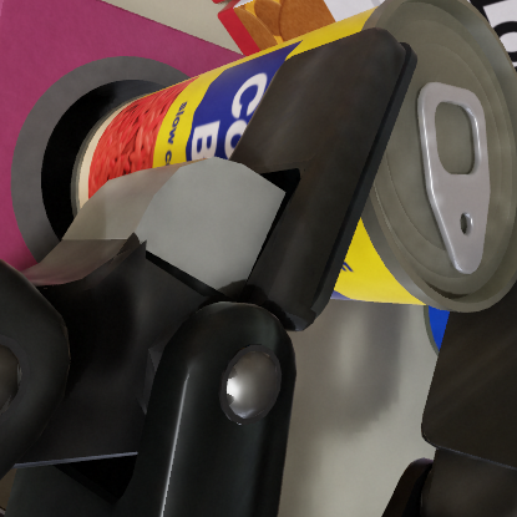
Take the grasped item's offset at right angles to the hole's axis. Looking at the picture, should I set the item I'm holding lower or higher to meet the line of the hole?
higher
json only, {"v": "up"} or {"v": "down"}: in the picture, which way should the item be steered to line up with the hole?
{"v": "up"}
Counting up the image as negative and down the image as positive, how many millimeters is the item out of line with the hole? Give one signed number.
+3.7 mm
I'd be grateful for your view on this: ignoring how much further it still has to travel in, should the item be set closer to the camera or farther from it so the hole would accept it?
closer
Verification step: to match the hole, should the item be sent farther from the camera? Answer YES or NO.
NO
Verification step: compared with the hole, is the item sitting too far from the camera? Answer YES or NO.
YES
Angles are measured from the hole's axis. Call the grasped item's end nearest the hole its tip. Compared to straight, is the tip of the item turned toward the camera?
No
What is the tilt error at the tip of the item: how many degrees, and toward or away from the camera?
4.1° away from the camera
